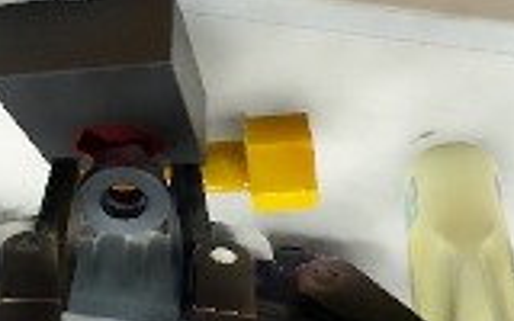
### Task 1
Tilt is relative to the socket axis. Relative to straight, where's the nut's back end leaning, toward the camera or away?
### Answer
It's leaning toward the camera.

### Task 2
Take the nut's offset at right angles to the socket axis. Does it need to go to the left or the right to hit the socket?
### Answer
left

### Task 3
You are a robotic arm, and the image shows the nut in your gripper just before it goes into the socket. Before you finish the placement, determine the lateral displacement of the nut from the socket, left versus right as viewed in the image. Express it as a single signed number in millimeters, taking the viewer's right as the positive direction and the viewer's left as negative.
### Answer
+2.0 mm

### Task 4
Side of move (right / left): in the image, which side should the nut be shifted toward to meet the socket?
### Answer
Left
